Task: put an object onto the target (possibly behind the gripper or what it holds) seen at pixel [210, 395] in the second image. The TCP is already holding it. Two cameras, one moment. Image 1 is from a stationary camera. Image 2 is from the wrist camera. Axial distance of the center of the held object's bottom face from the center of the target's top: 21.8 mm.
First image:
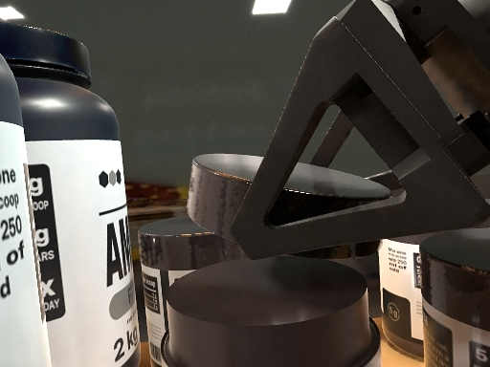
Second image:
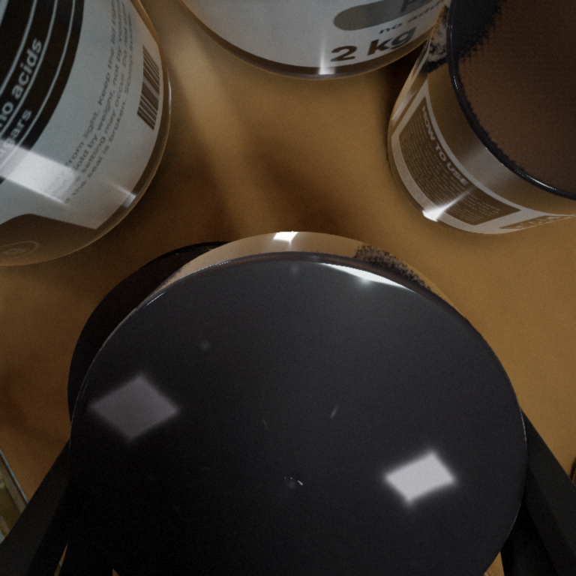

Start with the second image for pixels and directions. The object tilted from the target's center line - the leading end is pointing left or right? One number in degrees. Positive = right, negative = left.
0

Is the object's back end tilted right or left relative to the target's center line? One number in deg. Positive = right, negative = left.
0

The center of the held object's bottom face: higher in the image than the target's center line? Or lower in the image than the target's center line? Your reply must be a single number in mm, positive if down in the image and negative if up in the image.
0.8

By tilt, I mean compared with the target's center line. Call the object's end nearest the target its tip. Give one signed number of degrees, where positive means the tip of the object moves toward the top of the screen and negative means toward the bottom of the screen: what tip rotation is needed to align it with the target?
-14

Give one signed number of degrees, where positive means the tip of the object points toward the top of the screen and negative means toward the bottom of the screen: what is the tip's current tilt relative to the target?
14

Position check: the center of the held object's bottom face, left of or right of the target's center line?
right

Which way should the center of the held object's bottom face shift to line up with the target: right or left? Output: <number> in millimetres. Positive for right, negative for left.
-25.2
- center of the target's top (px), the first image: (265, 282)
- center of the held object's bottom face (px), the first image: (282, 221)
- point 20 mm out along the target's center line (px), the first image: (261, 236)
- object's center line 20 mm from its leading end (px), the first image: (289, 180)
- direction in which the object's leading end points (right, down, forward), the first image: [-0.16, 0.97, 0.19]
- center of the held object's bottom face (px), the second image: (296, 418)
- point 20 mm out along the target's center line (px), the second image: (196, 412)
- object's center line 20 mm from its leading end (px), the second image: (295, 466)
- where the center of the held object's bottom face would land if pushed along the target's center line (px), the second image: (297, 398)
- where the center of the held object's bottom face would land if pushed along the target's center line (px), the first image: (285, 265)
